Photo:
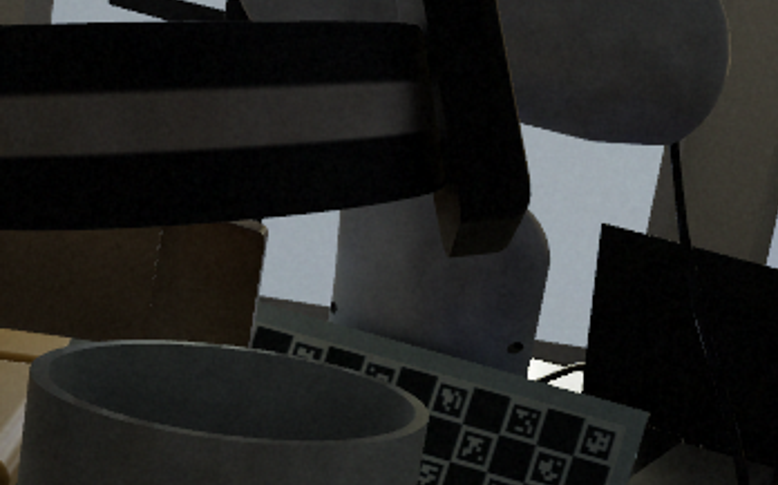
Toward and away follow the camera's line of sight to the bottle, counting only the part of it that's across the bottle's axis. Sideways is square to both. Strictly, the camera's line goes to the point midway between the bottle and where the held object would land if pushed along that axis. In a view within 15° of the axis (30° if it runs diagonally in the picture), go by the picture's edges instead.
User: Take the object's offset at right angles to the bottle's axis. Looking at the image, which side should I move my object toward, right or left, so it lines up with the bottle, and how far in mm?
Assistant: Right, 4 mm
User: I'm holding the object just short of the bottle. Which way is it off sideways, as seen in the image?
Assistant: Left.
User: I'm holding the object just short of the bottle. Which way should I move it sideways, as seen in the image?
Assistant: Right.
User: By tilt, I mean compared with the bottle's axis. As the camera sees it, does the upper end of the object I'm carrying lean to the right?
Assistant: No
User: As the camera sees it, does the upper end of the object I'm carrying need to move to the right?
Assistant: Yes
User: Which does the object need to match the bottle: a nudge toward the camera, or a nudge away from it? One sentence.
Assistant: It needs a nudge toward the camera.
